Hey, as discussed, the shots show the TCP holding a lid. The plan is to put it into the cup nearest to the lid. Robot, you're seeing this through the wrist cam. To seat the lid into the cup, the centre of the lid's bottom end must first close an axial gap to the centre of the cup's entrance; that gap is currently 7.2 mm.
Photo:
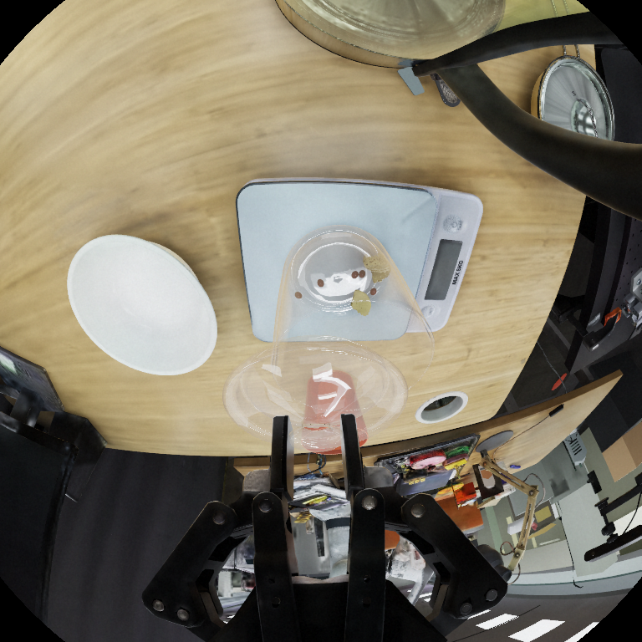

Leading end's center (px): (315, 389)
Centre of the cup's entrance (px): (354, 367)
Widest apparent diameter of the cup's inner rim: 160 px
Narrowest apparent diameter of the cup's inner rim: 105 px
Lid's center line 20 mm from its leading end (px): (316, 422)
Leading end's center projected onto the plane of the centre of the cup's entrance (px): (314, 378)
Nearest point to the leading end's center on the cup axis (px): (356, 378)

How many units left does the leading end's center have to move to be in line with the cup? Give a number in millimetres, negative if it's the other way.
-22.1

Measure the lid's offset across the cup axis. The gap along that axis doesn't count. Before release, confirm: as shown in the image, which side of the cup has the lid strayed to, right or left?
Left

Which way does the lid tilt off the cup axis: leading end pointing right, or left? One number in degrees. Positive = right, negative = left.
1.0

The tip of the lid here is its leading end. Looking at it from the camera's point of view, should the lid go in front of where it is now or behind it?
front

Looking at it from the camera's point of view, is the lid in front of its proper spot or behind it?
behind
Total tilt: 1.0°
